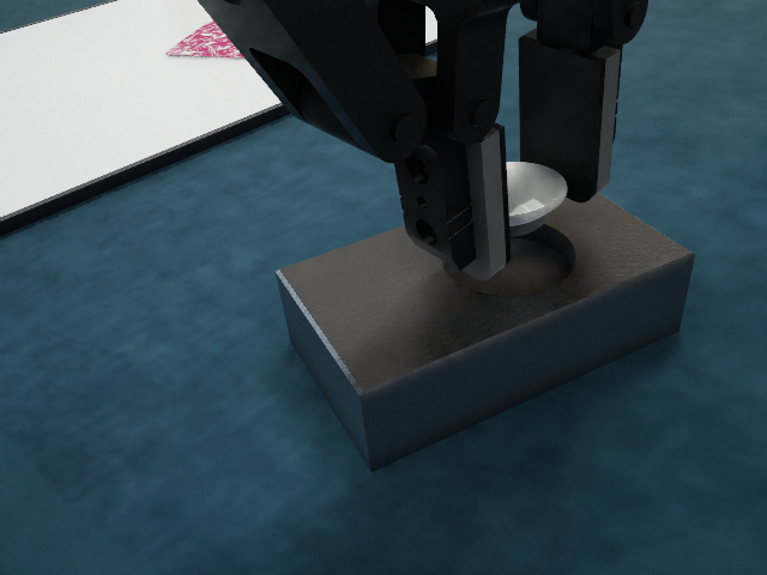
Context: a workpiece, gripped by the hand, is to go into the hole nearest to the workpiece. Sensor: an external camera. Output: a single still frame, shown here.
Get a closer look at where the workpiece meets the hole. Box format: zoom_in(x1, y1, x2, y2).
zoom_in(340, 130, 590, 380)
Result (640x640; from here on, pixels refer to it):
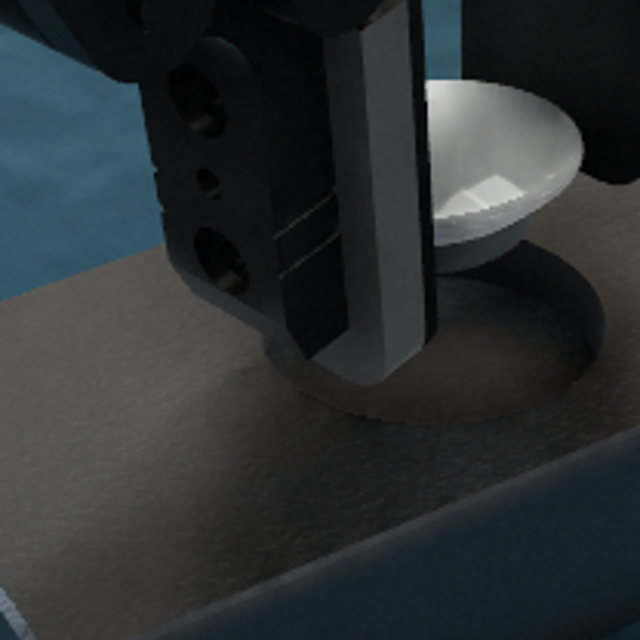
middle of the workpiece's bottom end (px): [426, 222]
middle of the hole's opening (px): [428, 317]
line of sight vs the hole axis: 55°
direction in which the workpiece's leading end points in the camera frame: [0.15, 0.82, 0.56]
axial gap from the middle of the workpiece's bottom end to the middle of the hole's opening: 9 mm
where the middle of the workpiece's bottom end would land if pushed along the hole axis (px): [425, 301]
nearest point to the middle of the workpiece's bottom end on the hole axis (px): [430, 237]
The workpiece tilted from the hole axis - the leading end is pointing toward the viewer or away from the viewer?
toward
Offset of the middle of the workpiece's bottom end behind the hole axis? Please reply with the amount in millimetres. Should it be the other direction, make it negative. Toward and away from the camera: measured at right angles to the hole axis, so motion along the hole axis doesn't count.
3
